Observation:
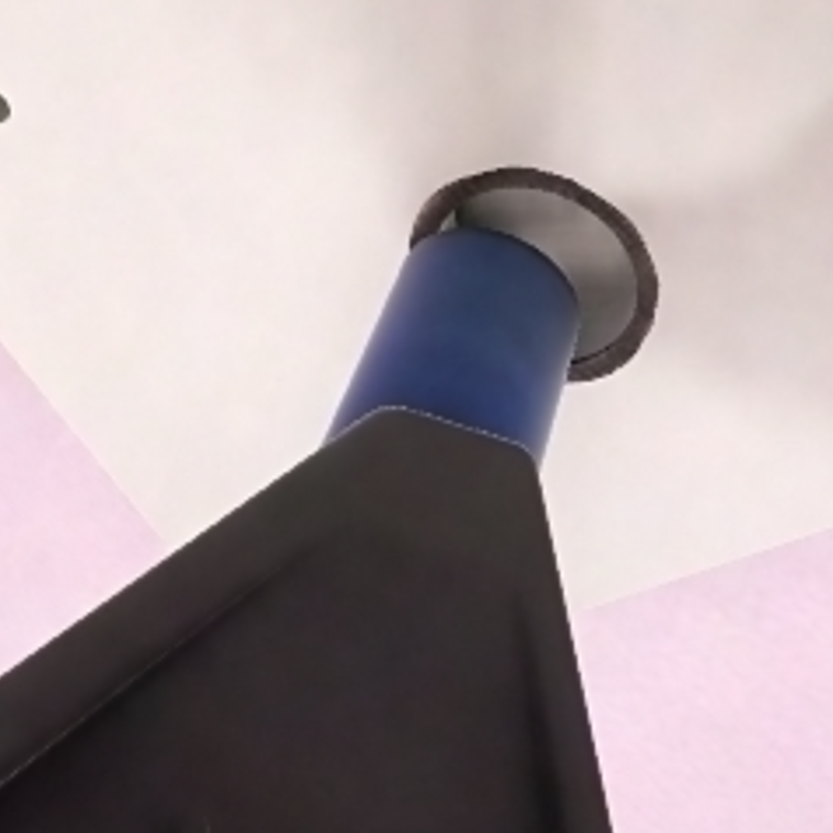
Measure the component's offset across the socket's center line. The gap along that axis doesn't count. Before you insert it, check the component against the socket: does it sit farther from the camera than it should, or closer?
Farther

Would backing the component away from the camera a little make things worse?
Yes

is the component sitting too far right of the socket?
no

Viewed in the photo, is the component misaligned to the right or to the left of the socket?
Left

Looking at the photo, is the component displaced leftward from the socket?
Yes

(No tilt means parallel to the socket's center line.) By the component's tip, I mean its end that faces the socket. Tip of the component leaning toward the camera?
Yes

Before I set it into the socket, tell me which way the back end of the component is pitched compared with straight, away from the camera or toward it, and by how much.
Away from the camera by 5°

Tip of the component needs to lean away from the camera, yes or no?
Yes
